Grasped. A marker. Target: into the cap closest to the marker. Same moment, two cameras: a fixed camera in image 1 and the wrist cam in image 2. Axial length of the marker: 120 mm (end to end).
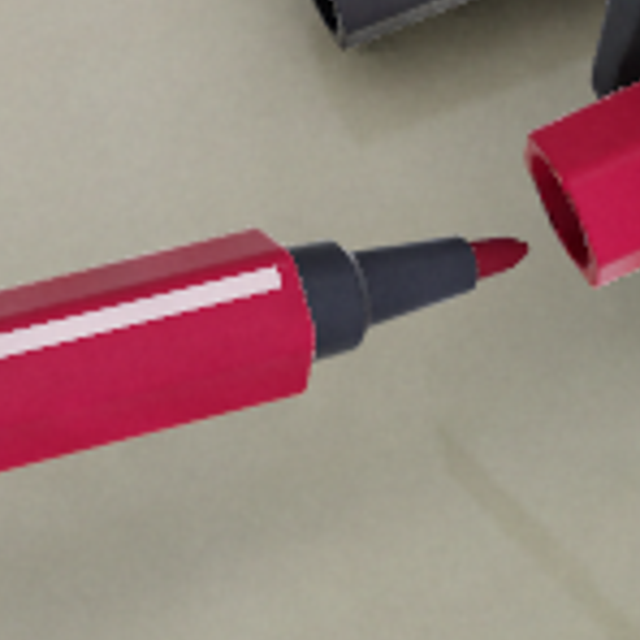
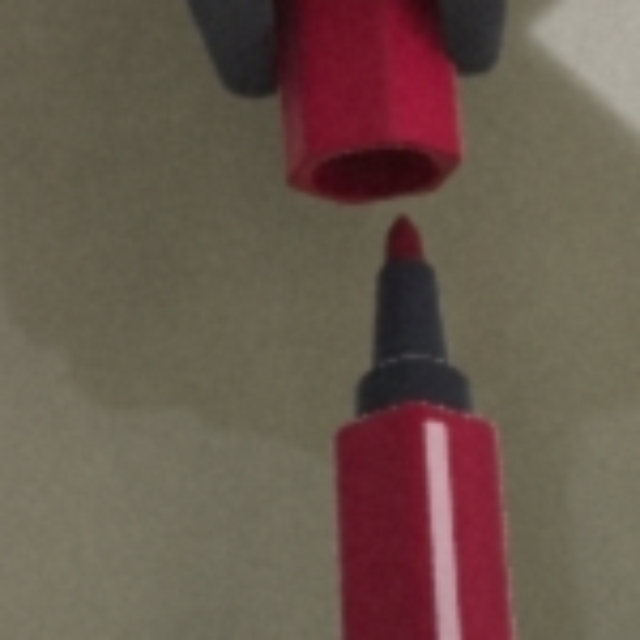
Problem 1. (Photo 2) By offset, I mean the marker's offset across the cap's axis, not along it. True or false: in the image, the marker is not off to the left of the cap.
True
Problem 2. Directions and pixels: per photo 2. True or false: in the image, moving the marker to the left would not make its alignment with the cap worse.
True
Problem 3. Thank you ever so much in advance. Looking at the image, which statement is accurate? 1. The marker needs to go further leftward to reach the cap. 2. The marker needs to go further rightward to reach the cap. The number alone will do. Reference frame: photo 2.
1
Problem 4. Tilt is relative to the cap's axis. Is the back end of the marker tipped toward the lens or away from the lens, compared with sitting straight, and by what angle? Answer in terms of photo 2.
Toward the lens, 16°
